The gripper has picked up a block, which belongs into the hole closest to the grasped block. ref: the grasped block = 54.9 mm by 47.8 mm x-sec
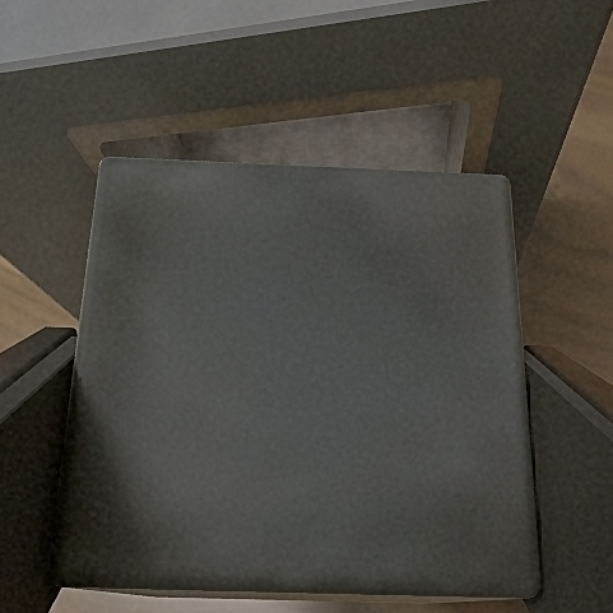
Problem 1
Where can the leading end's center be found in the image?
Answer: (300, 272)
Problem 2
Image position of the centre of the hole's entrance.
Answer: (300, 232)
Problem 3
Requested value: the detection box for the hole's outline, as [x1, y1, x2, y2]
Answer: [95, 99, 471, 307]
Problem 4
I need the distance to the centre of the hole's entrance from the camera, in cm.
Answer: 11.3 cm
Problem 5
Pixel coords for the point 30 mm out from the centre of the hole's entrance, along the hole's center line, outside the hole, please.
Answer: (293, 380)
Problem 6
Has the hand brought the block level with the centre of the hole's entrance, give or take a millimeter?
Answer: No
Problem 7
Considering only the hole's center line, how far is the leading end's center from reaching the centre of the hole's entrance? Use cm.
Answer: 1.27 cm
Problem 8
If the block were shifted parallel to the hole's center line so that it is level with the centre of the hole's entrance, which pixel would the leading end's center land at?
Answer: (304, 208)
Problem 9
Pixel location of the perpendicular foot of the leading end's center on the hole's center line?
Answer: (297, 293)
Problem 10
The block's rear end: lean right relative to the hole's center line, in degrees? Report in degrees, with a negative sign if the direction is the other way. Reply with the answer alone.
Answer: 1
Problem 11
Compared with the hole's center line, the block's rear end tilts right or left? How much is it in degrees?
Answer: Right, 1 deg
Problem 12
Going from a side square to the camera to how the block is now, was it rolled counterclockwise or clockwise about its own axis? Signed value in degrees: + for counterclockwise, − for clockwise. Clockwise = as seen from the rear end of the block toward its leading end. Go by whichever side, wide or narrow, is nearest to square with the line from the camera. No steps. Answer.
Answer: -1
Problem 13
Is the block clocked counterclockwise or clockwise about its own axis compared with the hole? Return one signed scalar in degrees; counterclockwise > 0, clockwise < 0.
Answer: -12
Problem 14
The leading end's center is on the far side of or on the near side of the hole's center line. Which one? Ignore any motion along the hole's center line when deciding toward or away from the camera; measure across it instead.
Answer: Near side
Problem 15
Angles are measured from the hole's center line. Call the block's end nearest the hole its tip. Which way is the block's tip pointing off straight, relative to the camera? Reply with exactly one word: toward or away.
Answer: away
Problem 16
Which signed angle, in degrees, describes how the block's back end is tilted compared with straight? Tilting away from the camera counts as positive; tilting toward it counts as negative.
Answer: -3°
